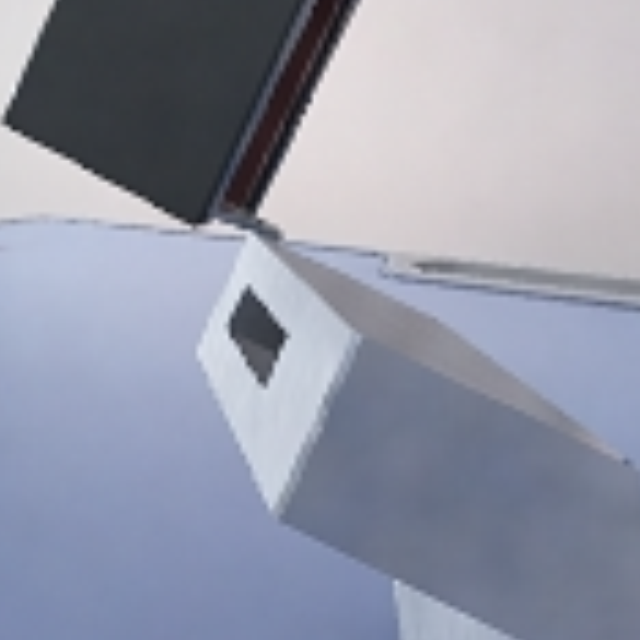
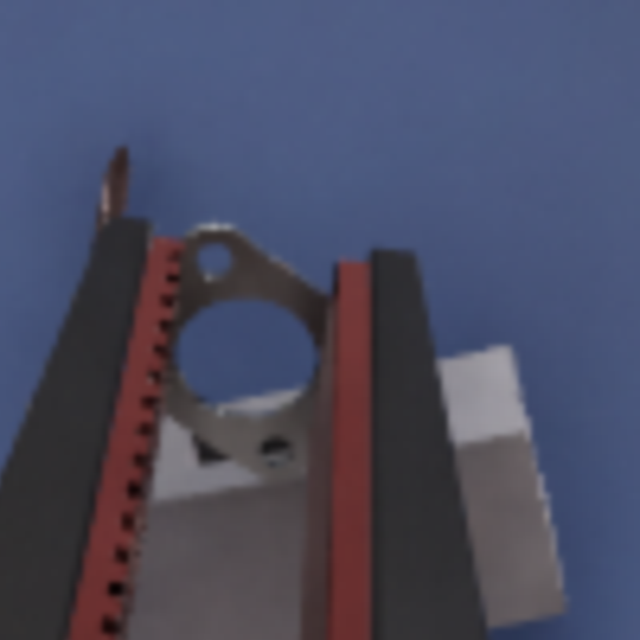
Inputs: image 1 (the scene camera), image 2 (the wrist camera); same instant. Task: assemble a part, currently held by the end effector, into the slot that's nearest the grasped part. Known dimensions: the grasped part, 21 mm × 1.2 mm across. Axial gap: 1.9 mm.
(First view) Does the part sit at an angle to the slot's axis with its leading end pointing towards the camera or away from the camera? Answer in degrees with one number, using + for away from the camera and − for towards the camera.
1.5
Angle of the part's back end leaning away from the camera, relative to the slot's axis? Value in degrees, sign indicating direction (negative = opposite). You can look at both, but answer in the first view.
-1.5
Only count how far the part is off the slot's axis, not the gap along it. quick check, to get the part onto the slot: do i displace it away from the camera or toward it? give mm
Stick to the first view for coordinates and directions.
away from the camera, 2.9 mm
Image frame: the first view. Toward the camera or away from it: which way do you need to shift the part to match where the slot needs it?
Away
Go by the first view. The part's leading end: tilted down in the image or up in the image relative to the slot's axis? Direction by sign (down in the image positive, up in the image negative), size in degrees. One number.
-0.7
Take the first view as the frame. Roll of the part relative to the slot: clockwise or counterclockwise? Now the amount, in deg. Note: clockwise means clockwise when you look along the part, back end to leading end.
Clockwise, 1.6°
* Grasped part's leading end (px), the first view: x=282, y=236
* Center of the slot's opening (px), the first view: x=254, y=331
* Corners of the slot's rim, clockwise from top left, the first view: x=246, y=281, x=289, y=335, x=263, y=391, x=225, y=328
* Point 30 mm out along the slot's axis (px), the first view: x=5, y=210
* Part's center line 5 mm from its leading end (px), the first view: x=239, y=216
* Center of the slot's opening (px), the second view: x=306, y=431
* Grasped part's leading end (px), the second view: x=285, y=477
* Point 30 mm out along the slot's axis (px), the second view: x=239, y=189
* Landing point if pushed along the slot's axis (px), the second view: x=289, y=492
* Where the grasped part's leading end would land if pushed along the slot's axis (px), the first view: x=298, y=244
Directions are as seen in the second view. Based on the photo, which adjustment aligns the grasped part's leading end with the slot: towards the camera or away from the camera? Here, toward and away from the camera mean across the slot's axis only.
Away
